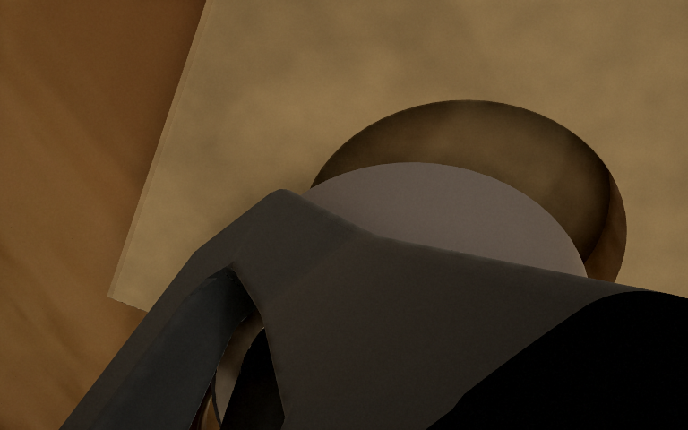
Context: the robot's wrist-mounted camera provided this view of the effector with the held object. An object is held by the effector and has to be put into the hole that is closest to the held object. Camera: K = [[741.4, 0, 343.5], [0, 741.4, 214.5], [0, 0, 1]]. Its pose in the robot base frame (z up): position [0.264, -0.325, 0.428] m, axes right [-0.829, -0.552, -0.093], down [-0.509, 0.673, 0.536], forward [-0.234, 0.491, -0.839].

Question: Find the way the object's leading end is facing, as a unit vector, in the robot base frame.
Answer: [-0.01, 0.01, -1.00]

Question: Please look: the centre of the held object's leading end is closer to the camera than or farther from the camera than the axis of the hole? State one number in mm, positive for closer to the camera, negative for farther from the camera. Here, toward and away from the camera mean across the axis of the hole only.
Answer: -2.2

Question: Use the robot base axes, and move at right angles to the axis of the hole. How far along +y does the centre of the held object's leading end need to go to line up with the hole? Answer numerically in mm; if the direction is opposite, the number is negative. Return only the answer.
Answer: -5.7

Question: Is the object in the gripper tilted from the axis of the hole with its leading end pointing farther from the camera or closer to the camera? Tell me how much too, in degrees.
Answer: Farther, 0.9°

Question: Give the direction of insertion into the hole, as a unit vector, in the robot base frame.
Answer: [0.00, 0.00, -1.00]

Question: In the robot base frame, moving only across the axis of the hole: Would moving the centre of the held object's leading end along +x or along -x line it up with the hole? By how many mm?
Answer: -x, 3.6 mm
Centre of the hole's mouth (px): (458, 248)
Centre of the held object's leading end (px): (412, 312)
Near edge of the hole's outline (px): (458, 99)
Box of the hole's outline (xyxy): [299, 101, 626, 366]
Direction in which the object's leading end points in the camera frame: [0.10, -0.52, 0.85]
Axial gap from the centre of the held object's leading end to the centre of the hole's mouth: 11.1 mm
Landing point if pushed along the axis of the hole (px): (413, 262)
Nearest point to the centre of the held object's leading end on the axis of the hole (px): (461, 298)
